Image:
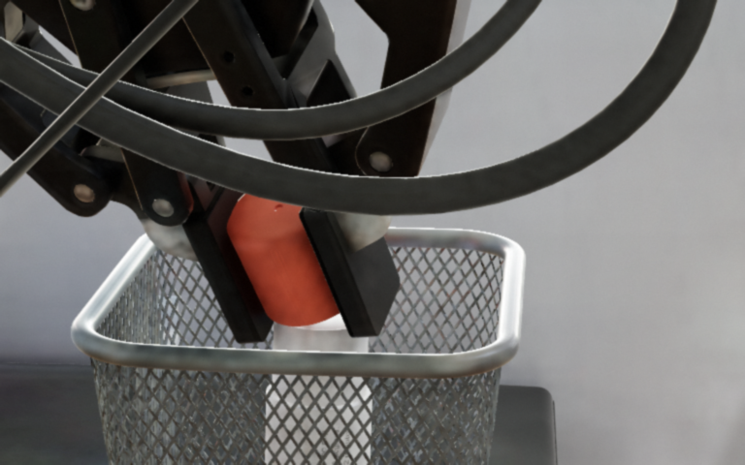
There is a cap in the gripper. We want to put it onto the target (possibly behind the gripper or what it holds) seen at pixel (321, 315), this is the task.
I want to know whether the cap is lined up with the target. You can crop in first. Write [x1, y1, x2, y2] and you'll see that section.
[230, 160, 460, 390]
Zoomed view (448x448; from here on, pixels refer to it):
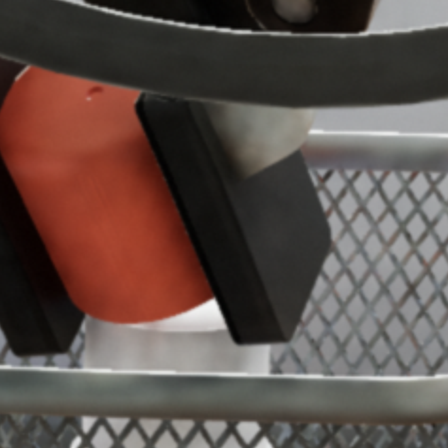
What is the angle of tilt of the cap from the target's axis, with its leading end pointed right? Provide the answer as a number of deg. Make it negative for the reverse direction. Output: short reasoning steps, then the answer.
Leading end at (167, 249)
20 mm back along its center line: (111, 129)
If it were straight, that would be at (171, 92)
The difference has a component of 58.7 px left
At about 8.29 px/mm, that's 58.7 / 8.29 = 7.1 mm
Its top leans asin(7.1 / 20) = 21° that way, so its leading end points right
Answer: +21
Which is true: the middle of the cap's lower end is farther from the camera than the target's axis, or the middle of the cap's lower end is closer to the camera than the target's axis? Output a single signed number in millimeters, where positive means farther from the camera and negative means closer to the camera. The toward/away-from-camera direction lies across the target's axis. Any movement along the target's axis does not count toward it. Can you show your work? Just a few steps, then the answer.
Leading end at (167, 249), target at (178, 303)
Gap along the axis ≈ 7.6 mm
Pushed straight on, it lands at (166, 308)
Its miss has a component of 5.8 px closer to the camera
Scale that way ≈ 2.41 px/mm
Offset = 5.8 / 2.41 = 2.4 mm
Answer: -2.4
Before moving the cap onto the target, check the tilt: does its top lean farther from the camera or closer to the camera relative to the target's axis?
closer
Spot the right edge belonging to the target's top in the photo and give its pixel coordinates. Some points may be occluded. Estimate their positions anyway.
(271, 305)
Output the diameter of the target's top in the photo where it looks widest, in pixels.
184 px
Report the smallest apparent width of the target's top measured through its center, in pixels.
55 px
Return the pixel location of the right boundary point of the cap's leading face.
(270, 222)
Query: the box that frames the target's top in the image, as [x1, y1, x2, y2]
[85, 276, 269, 331]
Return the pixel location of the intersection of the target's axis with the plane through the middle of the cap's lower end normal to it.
(179, 244)
